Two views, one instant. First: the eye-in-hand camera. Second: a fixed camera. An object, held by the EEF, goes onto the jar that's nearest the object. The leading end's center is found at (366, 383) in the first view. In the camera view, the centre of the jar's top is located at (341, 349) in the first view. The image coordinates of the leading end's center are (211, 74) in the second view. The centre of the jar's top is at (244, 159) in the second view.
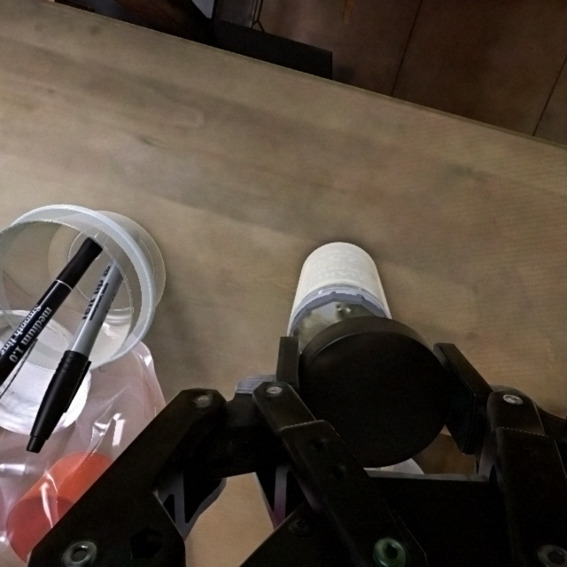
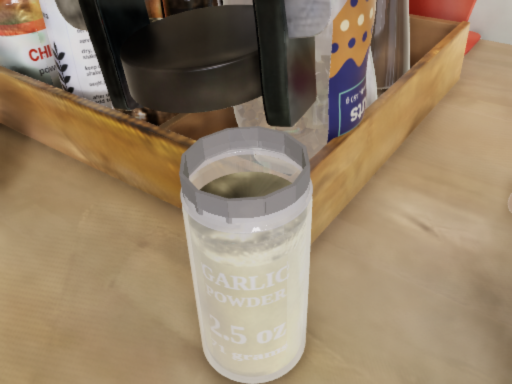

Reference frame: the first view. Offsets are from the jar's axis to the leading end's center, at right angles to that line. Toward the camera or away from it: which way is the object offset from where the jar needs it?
Toward

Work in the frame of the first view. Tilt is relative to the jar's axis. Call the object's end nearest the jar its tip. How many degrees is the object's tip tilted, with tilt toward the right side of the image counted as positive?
-4.4°

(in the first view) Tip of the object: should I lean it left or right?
Right.
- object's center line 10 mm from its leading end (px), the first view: (371, 397)
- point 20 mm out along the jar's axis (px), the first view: (343, 371)
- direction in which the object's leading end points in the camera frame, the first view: [0.02, -0.28, 0.96]
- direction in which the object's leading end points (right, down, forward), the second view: [0.13, 0.79, 0.60]
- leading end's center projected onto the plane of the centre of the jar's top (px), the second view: (221, 159)
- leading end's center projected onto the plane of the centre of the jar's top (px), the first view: (359, 345)

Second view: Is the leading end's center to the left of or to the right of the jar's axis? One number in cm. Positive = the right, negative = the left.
-0.8
